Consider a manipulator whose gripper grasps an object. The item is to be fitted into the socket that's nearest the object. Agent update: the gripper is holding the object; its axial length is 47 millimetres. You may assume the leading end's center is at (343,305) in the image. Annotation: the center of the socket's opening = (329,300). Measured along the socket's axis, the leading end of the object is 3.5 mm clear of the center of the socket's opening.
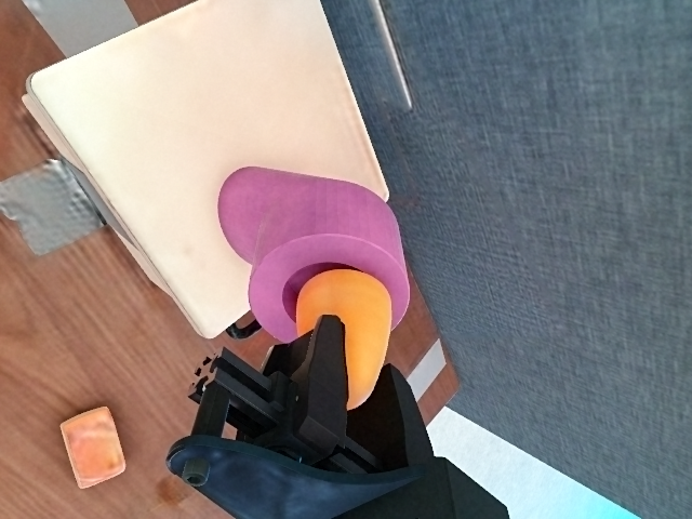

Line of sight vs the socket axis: 43°
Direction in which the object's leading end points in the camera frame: [0.00, -0.58, 0.81]
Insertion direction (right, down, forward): [-0.02, -0.63, 0.78]
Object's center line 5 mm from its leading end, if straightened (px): (343,315)
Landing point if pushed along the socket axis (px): (343,299)

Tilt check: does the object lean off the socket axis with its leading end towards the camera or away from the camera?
Away

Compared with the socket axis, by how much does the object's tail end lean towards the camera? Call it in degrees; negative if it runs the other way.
3
